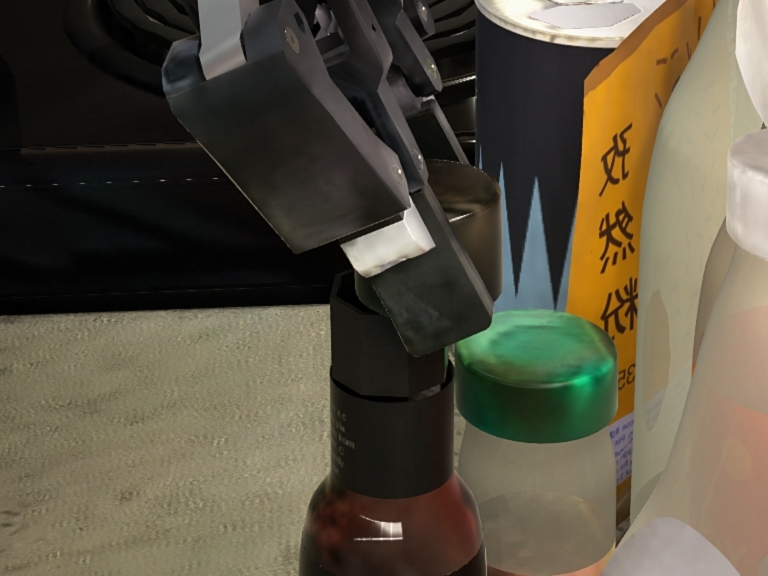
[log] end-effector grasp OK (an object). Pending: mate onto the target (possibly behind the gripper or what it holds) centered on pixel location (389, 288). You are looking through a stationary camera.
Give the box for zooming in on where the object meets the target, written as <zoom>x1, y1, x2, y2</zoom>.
<zoom>250, 170, 600, 520</zoom>
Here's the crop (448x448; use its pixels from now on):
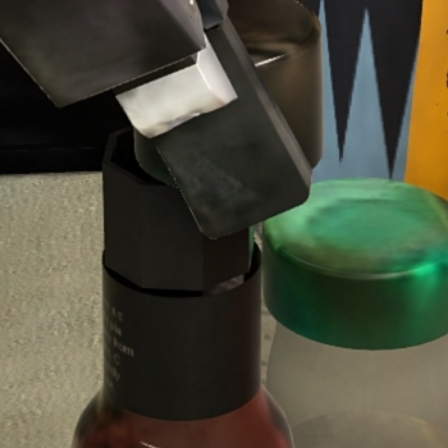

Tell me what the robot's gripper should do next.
Move the object 9.3 mm to the left and 8.3 mm further from the camera. Then slide it straight on.
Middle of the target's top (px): [178, 151]
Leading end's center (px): [229, 150]
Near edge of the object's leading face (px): [230, 196]
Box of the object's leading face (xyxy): [135, 106, 323, 195]
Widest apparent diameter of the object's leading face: 189 px
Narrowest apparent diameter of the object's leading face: 88 px
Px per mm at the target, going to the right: 5.4
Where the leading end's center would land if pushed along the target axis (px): [229, 172]
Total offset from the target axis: 12.5 mm
